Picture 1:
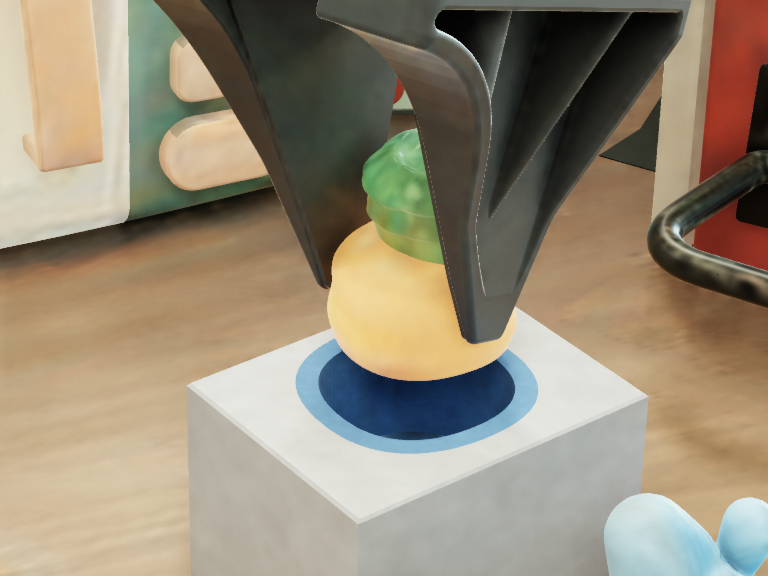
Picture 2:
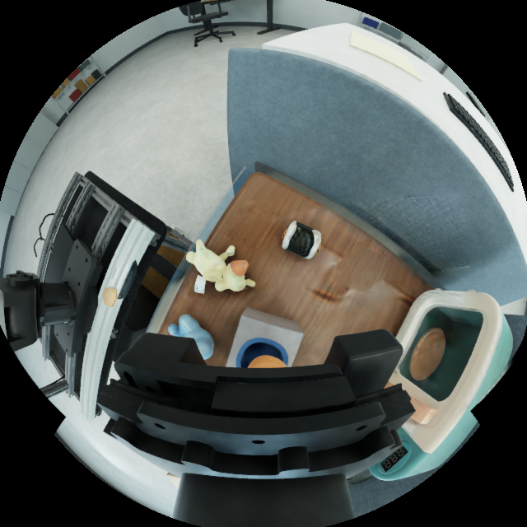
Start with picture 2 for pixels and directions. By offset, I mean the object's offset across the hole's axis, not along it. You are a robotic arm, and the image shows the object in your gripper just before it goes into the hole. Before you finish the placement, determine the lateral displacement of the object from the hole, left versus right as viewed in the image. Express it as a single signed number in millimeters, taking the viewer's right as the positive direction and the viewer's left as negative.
+5.0 mm
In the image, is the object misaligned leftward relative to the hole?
No
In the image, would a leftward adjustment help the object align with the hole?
Yes
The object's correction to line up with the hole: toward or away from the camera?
Toward
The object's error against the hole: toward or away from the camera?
Away
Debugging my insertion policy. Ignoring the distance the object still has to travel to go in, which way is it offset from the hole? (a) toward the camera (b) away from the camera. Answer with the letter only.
b
